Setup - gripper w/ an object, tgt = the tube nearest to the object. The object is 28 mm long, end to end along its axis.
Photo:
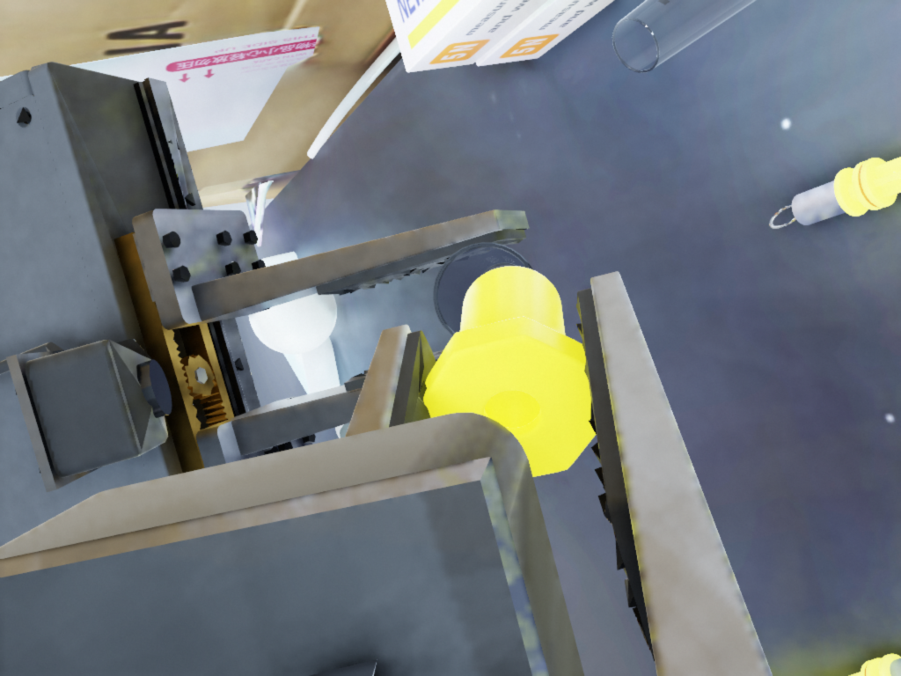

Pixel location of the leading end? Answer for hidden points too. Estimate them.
(511,308)

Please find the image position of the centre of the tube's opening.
(486,295)

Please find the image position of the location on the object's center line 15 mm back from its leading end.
(512,359)

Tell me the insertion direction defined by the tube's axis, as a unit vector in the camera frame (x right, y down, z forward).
[0.09, -0.06, 0.99]

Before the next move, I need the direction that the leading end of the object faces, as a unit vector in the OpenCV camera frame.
[0.06, -0.53, 0.85]

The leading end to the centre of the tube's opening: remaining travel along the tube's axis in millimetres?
Unclear when looking along the axis: roughly 3 to 19 mm. A look from the side would help.

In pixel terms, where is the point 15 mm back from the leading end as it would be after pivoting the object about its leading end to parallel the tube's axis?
(510,311)

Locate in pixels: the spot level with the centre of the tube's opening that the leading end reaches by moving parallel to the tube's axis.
(512,306)

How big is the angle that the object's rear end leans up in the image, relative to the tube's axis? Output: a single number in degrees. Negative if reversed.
-28

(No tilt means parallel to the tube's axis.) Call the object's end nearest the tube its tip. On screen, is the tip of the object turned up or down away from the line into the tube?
up

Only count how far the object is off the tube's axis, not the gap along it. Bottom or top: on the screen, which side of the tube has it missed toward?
bottom

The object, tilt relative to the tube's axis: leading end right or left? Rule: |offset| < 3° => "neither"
neither

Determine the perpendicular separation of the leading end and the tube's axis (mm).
5.1
